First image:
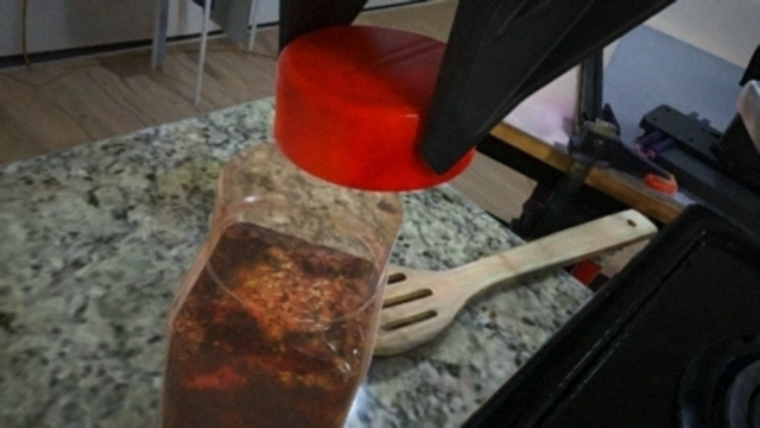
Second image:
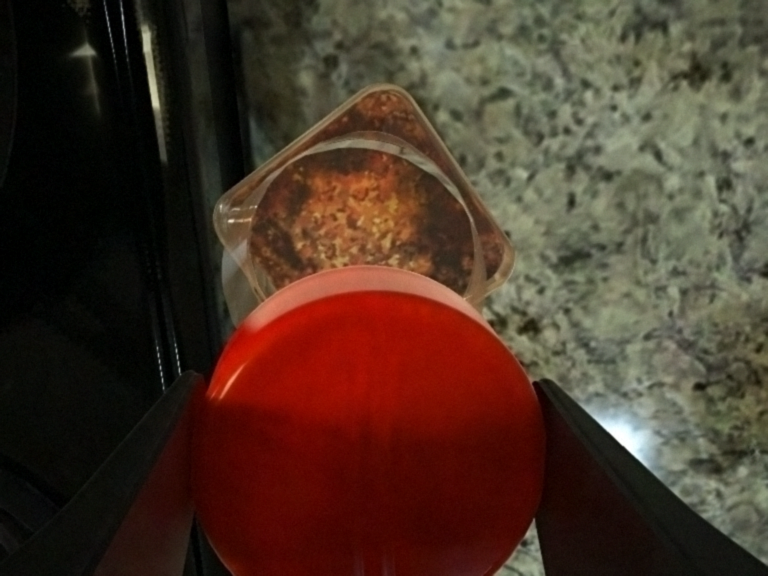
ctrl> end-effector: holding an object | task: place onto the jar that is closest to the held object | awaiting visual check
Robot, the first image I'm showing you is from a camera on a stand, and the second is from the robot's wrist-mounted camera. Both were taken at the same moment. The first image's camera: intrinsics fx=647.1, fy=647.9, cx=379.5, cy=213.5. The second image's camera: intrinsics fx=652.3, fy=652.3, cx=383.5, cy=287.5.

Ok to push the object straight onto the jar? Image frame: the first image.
No. Tilt the object's rear end 10° to the right, pivoting on its leading end. Move the object 11.6 mm to the left and 19.5 mm toward the viewer. Then slide it straight on.
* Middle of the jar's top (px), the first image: (314, 193)
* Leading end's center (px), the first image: (375, 135)
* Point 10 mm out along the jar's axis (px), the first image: (322, 163)
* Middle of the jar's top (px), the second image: (353, 283)
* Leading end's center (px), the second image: (364, 417)
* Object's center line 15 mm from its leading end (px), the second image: (370, 452)
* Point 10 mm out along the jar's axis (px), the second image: (348, 299)
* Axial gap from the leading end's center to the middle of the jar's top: 11.3 mm
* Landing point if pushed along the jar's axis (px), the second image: (368, 390)
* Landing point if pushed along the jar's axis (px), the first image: (364, 166)

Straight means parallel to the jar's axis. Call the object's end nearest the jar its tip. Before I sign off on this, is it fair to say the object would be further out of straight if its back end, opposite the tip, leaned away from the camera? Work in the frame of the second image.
No

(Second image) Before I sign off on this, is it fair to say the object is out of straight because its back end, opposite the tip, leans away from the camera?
No

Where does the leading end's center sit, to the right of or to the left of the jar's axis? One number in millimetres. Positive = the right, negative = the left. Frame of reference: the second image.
7.4

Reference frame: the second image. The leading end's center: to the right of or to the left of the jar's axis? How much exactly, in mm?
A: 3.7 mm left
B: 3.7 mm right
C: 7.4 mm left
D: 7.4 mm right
D

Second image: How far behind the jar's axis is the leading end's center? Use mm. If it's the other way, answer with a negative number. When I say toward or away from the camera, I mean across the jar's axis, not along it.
21.5

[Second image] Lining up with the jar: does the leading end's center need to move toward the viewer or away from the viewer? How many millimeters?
Toward, 21.5 mm
